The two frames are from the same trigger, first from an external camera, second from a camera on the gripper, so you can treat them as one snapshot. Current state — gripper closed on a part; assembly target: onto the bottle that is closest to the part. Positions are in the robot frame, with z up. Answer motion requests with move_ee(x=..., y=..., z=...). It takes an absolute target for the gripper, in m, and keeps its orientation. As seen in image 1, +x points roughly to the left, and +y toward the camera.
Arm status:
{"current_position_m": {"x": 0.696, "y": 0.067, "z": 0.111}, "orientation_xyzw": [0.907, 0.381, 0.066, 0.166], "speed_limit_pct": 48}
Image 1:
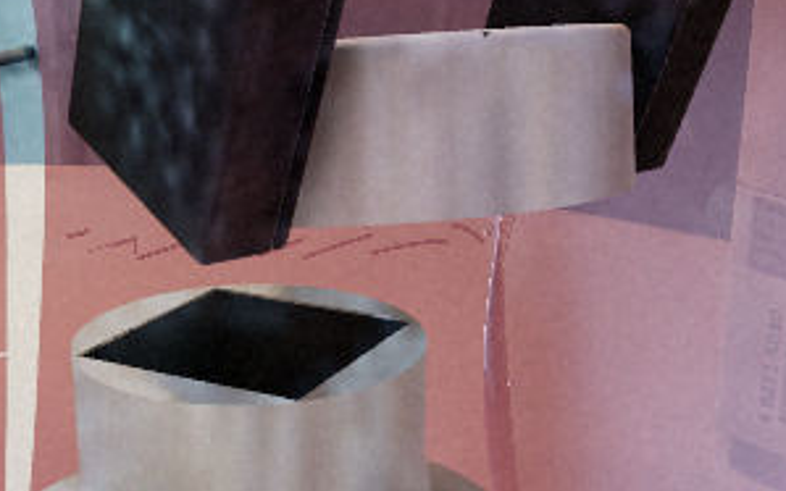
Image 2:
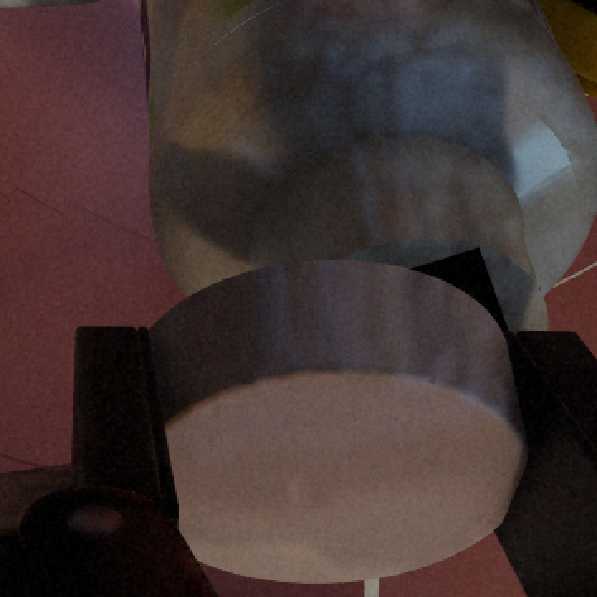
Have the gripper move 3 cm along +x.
move_ee(x=0.726, y=0.067, z=0.111)
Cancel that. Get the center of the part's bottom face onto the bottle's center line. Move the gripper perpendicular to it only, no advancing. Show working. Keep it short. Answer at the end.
Now at {"x": 0.696, "y": 0.067, "z": 0.111}
Move by {"x": 0.013, "y": 0.005, "z": 0.000}
x: 0.696 + 0.013 = 0.709
y: 0.067 + 0.005 = 0.072
z: 0.111 + 0.000 = 0.111
Answer: move_ee(x=0.709, y=0.072, z=0.111)
